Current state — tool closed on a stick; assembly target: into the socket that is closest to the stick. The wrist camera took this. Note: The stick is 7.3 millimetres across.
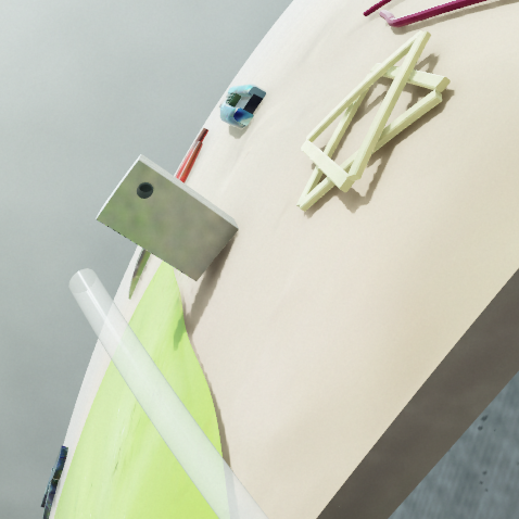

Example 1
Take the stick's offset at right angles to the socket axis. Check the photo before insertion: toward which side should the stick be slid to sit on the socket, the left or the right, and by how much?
The right, 9.7 mm

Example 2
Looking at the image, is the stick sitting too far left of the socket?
Yes

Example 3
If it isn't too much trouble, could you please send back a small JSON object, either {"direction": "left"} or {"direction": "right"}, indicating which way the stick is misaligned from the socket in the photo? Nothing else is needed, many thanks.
{"direction": "left"}

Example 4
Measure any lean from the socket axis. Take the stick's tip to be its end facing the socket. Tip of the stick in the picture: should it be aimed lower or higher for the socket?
lower

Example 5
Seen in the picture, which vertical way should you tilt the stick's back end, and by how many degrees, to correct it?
Up, 25.6°

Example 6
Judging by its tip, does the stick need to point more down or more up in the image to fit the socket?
down

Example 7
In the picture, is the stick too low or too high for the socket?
It's too high in the picture.

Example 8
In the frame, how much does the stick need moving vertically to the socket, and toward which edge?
5.8 mm, toward the bottom edge

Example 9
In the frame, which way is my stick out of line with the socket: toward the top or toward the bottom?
top

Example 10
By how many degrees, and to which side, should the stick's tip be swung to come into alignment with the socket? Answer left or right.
20.7 degrees, right

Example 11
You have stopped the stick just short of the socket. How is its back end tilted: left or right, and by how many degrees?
Right, 20.7°

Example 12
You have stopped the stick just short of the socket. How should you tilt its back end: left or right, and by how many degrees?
Left, 20.7°
